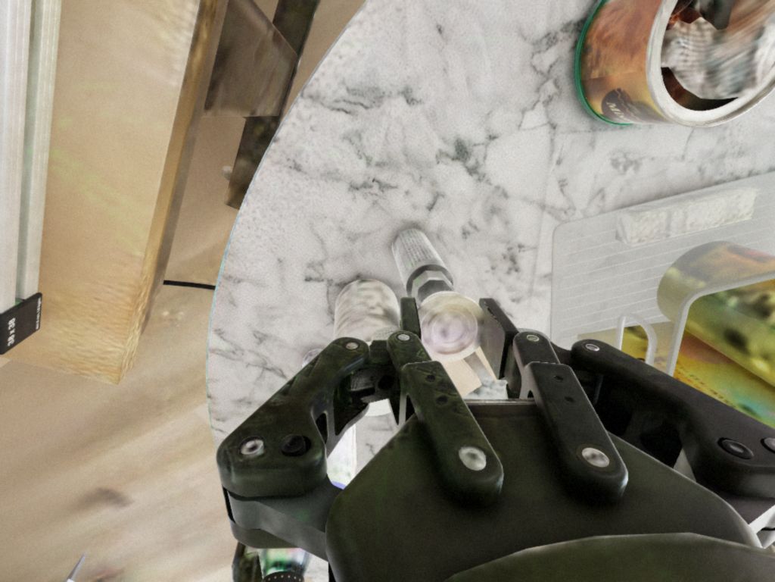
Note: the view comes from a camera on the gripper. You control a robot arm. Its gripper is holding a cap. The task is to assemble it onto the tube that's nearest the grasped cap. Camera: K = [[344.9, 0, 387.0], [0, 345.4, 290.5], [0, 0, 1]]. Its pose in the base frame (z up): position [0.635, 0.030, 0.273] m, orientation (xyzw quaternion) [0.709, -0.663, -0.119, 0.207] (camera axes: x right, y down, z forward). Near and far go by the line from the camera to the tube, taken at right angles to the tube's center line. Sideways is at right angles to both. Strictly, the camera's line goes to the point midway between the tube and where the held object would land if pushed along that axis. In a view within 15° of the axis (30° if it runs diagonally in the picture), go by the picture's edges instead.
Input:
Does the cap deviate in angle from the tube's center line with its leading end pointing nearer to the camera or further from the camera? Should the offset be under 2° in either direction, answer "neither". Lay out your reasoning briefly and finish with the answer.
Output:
Leading end at [445, 317]
10 mm back along its center line: [447, 326]
If it were straight, that would be at [450, 328]
The difference has a component of 2.0 px nearer to the camera
At about 1.74 px/mm, that's 2.0 / 1.74 = 1.1 mm
Its rear end leans asin(1.1 / 10) = 6° that way, so its leading end points further from the camera
Answer: further
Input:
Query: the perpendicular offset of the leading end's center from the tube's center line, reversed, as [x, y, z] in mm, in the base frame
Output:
[-1.5, -0.8, 0.0]
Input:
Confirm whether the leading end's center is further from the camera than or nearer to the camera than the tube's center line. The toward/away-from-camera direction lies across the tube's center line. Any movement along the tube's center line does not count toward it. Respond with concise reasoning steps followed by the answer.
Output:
Leading end at [445, 317], tube at [434, 295]
Gap along the axis ≈ 26.1 mm
Pushed straight on, it lands at [433, 293]
Its miss has a component of 2.6 px nearer to the camera
Scale that way ≈ 1.53 px/mm
Offset = 2.6 / 1.53 = 1.7 mm
Answer: nearer
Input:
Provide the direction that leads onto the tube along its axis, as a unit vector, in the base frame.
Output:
[0.00, 0.00, -1.00]
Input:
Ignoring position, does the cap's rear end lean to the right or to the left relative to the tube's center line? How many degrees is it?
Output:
5° left
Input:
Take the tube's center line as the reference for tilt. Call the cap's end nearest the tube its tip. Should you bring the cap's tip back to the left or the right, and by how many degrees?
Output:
The left, 5°
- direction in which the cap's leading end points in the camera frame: [0.02, -0.39, 0.92]
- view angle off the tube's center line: 31°
